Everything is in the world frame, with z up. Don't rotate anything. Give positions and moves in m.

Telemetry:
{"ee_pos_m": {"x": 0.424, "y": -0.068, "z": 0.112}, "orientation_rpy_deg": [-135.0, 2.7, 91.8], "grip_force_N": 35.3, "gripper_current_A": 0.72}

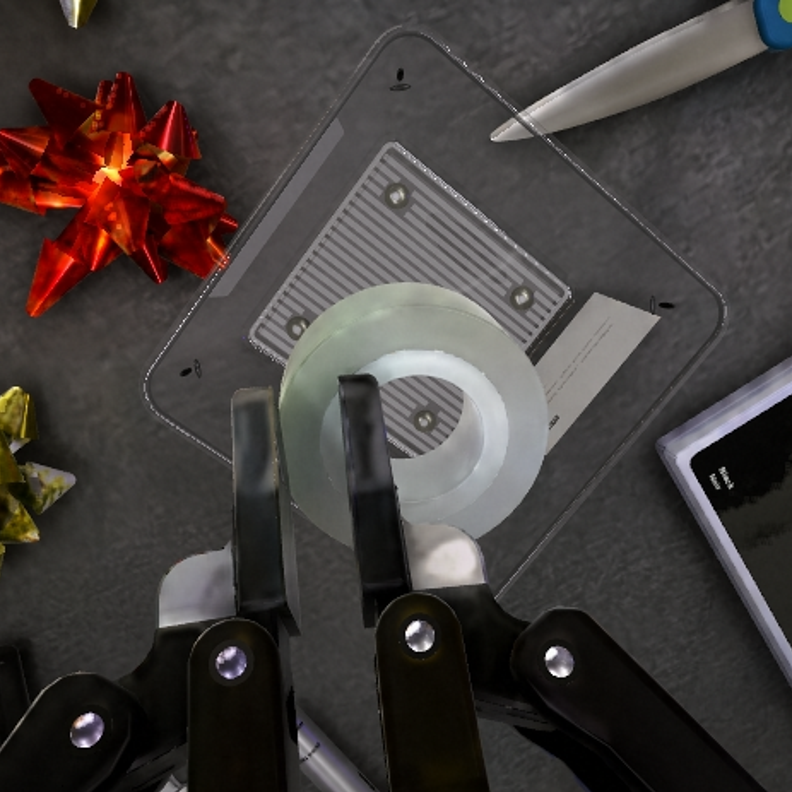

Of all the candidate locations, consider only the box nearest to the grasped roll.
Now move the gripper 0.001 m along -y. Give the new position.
{"x": 0.424, "y": -0.069, "z": 0.112}

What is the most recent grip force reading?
35.3 N
